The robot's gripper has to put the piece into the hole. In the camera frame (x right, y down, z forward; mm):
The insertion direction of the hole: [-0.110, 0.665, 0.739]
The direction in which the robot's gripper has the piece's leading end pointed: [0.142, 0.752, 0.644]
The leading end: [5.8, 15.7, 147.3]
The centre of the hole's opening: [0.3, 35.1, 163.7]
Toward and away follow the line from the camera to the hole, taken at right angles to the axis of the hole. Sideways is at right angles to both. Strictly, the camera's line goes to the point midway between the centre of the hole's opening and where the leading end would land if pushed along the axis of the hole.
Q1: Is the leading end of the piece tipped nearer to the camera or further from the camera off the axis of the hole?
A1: Nearer

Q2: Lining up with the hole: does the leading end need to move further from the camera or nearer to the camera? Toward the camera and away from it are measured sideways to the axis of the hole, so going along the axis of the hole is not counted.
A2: Nearer

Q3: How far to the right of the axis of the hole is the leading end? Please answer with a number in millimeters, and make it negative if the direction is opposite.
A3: 2.0

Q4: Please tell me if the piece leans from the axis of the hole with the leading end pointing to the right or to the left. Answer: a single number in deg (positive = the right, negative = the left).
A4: 16
